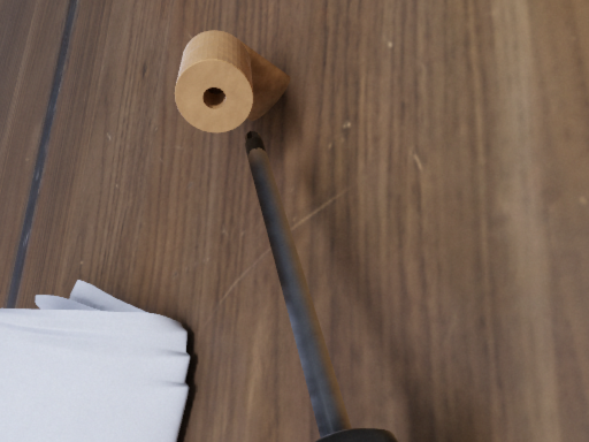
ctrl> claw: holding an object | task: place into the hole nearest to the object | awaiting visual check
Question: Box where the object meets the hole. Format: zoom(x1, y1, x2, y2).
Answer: zoom(180, 50, 320, 190)
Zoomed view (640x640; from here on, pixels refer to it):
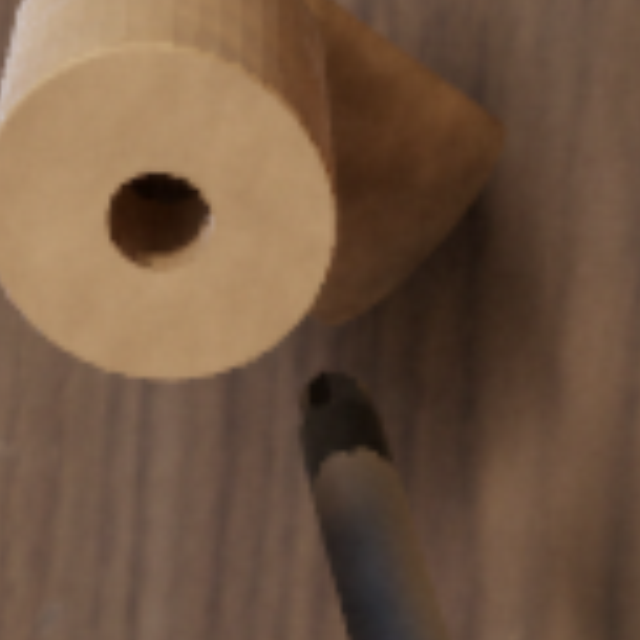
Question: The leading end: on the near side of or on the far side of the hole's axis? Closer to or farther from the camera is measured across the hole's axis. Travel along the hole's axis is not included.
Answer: Far side
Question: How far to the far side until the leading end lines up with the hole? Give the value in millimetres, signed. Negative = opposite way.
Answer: -8
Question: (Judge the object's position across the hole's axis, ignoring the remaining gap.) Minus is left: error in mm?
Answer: 13 mm
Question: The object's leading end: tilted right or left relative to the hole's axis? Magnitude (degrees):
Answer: 8° left
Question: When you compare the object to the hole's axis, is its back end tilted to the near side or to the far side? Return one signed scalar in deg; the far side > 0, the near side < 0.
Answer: 7
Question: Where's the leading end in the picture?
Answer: [325, 381]
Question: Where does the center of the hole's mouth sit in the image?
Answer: [159, 222]
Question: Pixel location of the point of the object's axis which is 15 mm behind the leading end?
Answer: [359, 499]
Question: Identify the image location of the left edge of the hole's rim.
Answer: [106, 221]
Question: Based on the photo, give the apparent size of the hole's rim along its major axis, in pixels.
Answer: 107
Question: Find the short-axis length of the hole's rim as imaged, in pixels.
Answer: 97
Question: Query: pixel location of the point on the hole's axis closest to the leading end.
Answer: [156, 280]
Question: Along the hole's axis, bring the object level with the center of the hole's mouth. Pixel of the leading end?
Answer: [321, 321]
